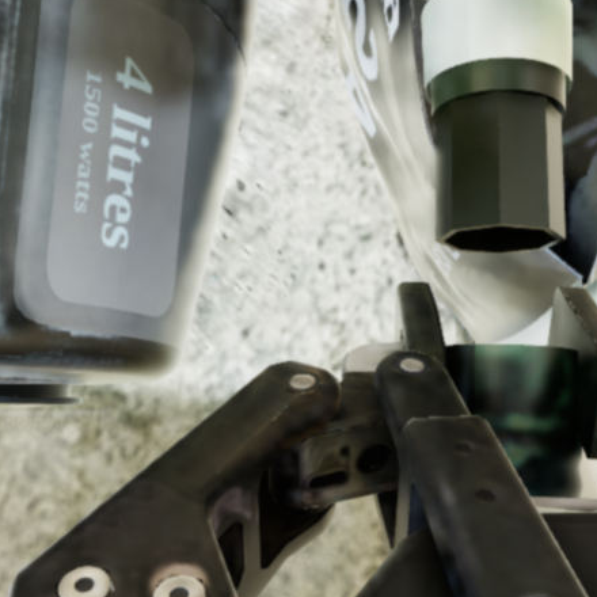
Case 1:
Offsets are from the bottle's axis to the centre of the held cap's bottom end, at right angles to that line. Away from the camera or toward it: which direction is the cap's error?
Away from the camera.
